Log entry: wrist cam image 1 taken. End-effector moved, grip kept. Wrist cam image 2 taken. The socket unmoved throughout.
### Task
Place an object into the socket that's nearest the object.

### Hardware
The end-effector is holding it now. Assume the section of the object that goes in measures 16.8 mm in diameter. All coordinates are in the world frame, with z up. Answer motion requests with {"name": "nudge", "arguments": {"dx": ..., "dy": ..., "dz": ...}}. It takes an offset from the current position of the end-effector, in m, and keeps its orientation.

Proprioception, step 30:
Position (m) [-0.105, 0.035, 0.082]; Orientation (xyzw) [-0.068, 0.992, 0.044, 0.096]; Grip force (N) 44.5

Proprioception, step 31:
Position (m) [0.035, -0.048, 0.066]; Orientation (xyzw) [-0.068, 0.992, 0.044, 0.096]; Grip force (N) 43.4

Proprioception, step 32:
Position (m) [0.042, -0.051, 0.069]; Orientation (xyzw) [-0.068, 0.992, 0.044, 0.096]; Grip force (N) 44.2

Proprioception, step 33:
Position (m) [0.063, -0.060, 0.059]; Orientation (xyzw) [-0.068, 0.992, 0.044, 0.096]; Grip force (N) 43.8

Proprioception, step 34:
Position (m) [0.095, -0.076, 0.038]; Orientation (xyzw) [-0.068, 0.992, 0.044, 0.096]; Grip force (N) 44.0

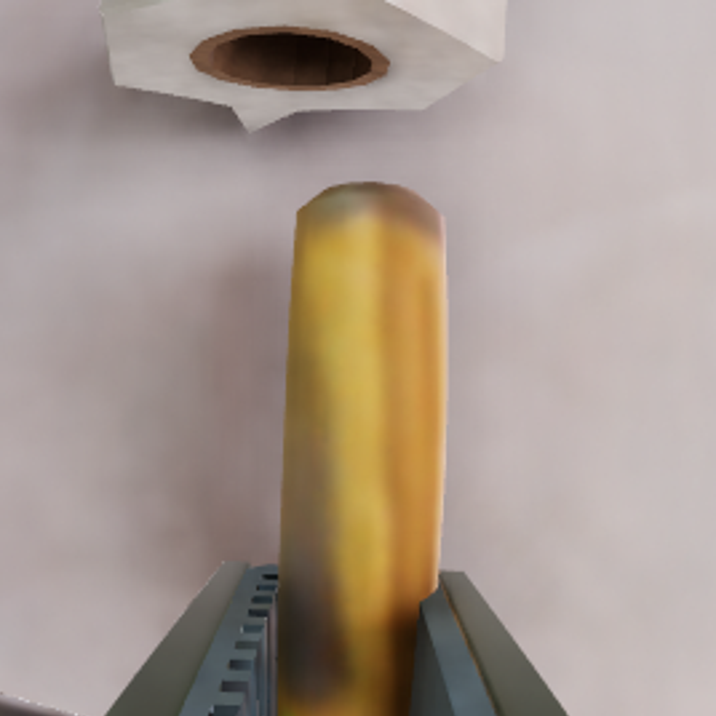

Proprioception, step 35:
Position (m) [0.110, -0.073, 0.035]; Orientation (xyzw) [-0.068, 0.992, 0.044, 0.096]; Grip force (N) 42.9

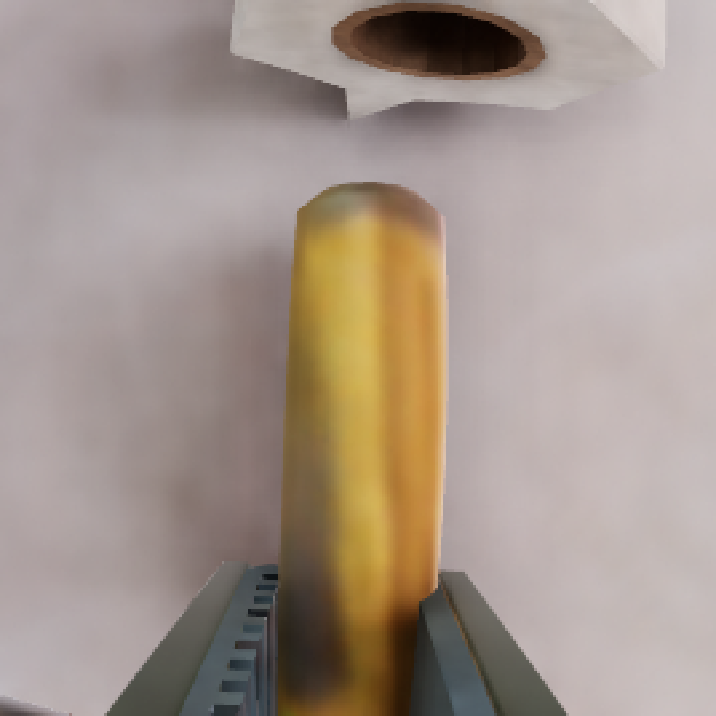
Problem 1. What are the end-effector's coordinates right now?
[0.110, -0.073, 0.035]
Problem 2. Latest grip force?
42.9 N
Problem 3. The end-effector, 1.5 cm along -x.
{"name": "nudge", "arguments": {"dx": -0.015, "dy": 0.000, "dz": 0.000}}
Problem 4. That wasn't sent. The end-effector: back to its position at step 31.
{"name": "nudge", "arguments": {"dx": -0.075, "dy": 0.025, "dz": 0.031}}
